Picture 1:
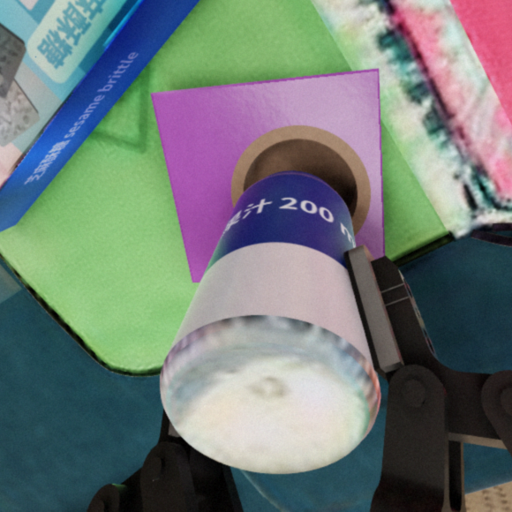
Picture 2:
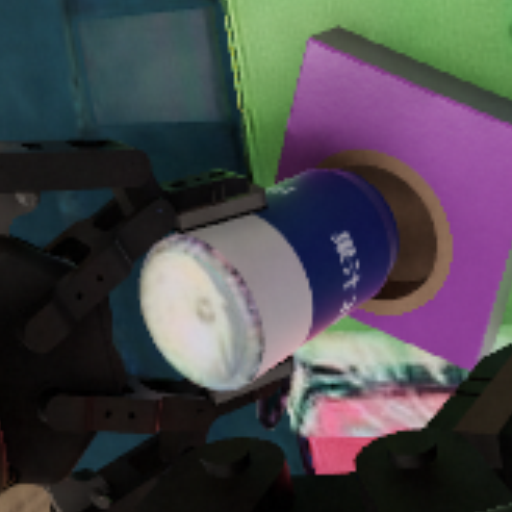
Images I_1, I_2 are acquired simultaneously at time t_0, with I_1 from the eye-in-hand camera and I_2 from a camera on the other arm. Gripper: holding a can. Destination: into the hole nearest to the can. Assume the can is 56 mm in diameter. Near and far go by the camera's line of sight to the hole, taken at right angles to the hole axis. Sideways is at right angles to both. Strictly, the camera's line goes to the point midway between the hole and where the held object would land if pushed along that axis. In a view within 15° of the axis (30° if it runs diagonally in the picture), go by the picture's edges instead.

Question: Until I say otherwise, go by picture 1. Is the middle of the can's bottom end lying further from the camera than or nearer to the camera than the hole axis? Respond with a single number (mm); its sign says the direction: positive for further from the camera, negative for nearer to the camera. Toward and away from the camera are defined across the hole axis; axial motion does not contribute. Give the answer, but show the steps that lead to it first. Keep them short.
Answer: Picture 1: leading end at (292, 216), hole at (299, 196)
Picture 2: leading end at (348, 228), hole at (372, 233)
Let g be the gap along the axis, d the offset away from picture 1's camera, and s the offset to the right in picture 1
s ≈ 0.1 mm
In picture 1 it looks 10.8 mm out along the axis: 0.34 g + 0.94 d = 10.8
In picture 2 it looks 6.5 mm out along the axis: 0.54 g + 0.13 d + 0.83 s = 6.5
Solving: g = 10.0 mm, d = 7.9 mm
Final answer: 7.9
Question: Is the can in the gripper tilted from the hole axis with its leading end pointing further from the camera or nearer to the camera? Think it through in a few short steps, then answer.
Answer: Leading end at (292, 216)
50 mm back along its center line: (284, 282)
If it were straight, that would be at (275, 268)
The difference has a component of 11.8 px further from the camera
At about 2.37 px/mm, that's 11.8 / 2.37 = 5.0 mm
Its back end leans asin(5.0 / 50) = 6° that way, so its leading end points nearer to the camera
Final answer: nearer
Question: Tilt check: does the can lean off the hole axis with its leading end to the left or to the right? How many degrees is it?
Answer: left, 5°
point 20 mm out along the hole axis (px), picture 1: (294, 209)
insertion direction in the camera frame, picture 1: [0.10, -0.31, 0.94]
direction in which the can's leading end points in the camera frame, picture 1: [0.05, -0.43, 0.90]
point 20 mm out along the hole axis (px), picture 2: (351, 250)
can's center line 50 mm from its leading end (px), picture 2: (276, 270)
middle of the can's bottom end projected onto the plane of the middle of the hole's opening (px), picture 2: (358, 220)
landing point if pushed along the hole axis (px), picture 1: (295, 209)
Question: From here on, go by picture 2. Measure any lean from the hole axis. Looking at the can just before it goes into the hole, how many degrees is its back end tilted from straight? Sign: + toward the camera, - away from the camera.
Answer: -6°
